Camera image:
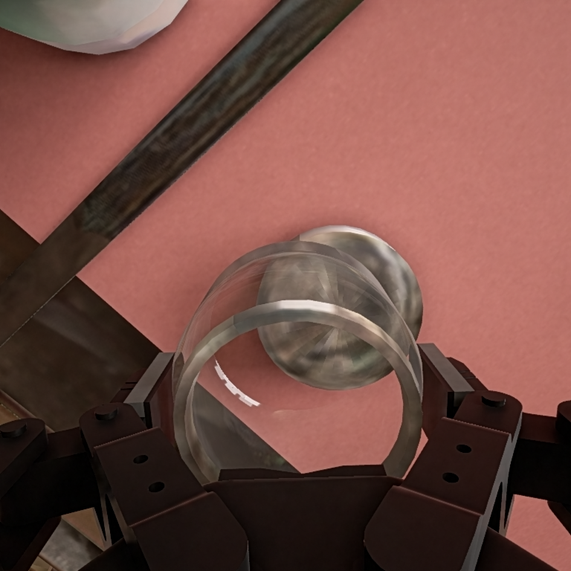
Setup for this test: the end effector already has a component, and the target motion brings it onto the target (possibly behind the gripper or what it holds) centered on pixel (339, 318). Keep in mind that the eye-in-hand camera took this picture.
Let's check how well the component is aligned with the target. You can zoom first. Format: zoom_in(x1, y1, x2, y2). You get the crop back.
zoom_in(100, 140, 420, 460)
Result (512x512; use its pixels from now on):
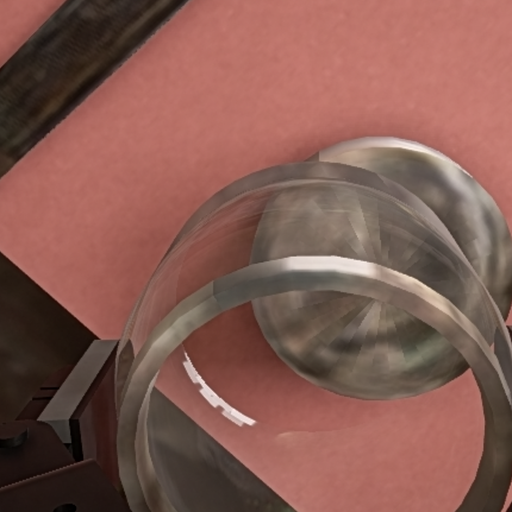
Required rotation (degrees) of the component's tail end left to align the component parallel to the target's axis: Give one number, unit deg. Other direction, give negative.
0.1
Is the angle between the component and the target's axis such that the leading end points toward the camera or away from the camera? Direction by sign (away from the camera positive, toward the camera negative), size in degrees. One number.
-1.4
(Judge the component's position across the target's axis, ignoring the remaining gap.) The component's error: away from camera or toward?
Away from the camera.
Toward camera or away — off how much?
1.5 mm away from the camera.
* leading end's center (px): (313, 310)
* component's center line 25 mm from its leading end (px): (313, 355)
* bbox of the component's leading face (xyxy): [169, 169, 459, 437]
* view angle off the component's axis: 22.5°
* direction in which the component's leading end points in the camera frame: [0.02, -0.28, 0.96]
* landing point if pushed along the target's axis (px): (313, 300)
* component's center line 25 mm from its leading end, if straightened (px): (313, 352)
